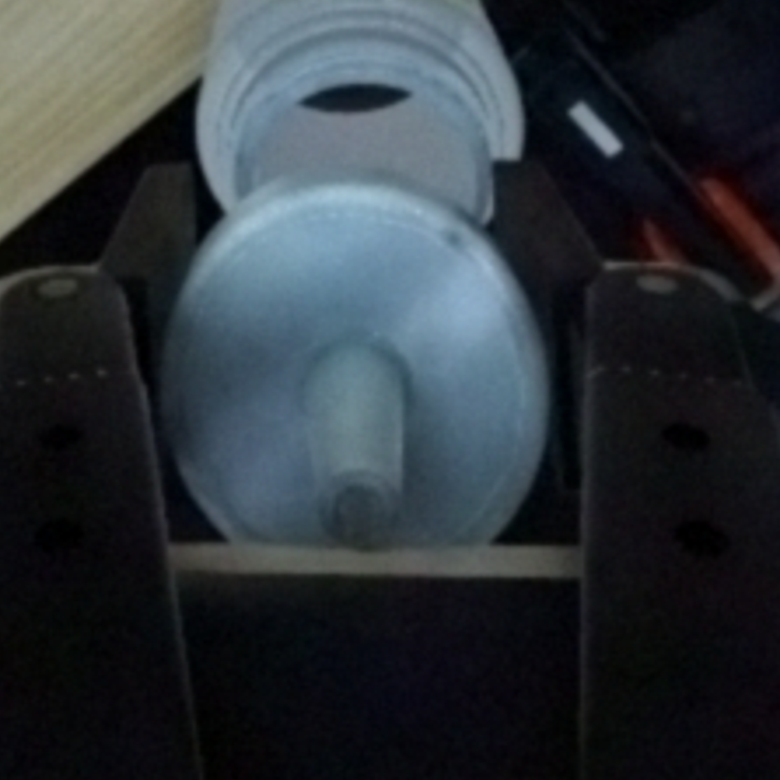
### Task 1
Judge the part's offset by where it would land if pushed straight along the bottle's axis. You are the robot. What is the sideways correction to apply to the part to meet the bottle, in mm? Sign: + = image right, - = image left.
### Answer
+3.2 mm
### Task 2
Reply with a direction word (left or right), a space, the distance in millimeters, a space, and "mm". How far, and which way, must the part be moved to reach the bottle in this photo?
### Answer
right 3.2 mm
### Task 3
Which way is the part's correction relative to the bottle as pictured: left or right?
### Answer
Right
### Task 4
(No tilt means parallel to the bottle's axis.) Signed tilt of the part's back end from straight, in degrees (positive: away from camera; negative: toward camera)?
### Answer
-20°
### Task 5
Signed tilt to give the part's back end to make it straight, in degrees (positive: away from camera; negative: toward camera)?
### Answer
+20°
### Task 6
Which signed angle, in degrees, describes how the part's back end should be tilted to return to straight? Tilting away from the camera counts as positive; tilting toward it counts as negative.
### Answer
+20°
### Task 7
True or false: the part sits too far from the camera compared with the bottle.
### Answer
True
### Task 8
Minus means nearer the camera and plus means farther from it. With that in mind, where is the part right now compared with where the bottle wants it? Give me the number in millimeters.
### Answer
+4.3 mm
